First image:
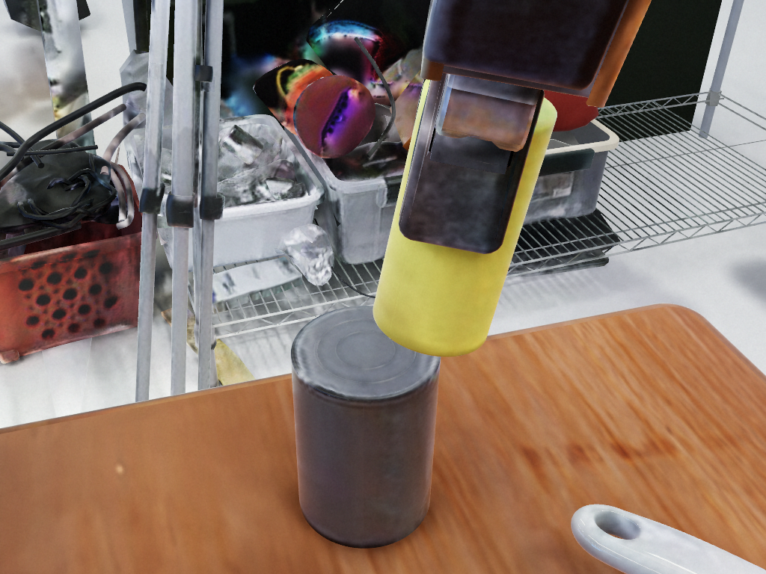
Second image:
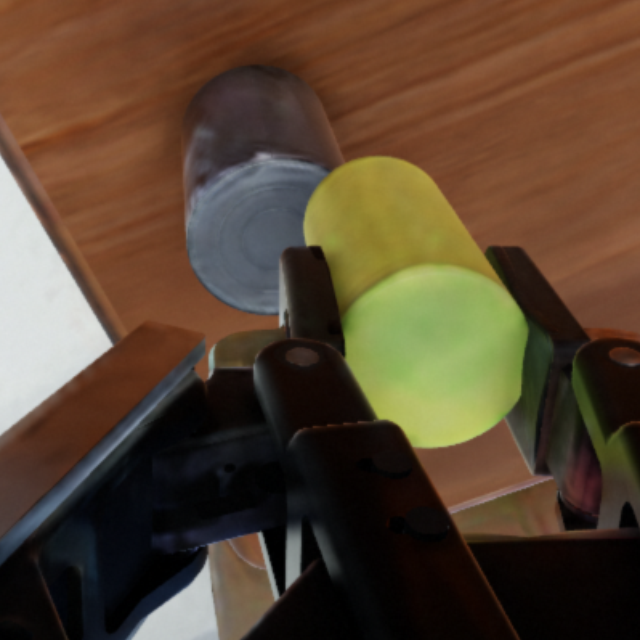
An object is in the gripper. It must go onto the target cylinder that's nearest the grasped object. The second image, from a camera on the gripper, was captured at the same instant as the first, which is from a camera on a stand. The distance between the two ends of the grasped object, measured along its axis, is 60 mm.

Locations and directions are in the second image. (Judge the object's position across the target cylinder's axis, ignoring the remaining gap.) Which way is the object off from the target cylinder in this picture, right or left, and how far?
Right, 21.6 mm
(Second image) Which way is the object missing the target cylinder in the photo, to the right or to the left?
It's missing it to the right.
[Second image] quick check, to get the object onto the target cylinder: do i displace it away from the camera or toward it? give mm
away from the camera, 12.0 mm
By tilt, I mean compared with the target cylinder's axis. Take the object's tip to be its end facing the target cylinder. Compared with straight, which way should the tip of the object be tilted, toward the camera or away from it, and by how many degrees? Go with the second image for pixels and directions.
Toward the camera, 10.3°
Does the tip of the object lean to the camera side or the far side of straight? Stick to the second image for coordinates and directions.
It leans to the far side, by 10.3°.
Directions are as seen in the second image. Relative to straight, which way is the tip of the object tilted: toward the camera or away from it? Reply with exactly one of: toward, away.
away
